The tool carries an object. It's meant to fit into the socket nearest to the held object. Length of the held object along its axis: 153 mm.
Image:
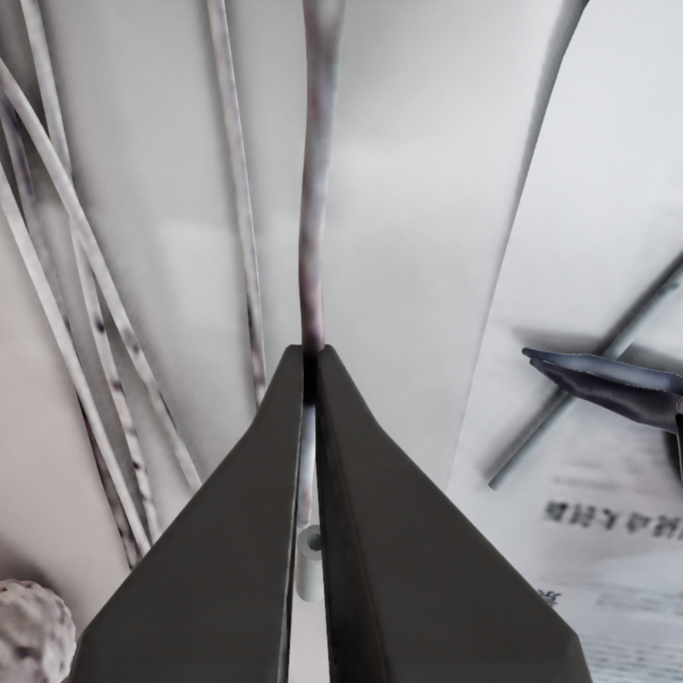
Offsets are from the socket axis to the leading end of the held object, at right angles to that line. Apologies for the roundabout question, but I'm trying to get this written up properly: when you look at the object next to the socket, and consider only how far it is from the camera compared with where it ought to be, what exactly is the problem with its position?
It's too far from the camera

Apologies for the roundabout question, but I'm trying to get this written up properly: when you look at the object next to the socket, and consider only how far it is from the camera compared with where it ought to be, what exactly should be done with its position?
Move it closer to the camera

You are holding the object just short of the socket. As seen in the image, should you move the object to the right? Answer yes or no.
Yes

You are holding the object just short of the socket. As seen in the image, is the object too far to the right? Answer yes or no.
No
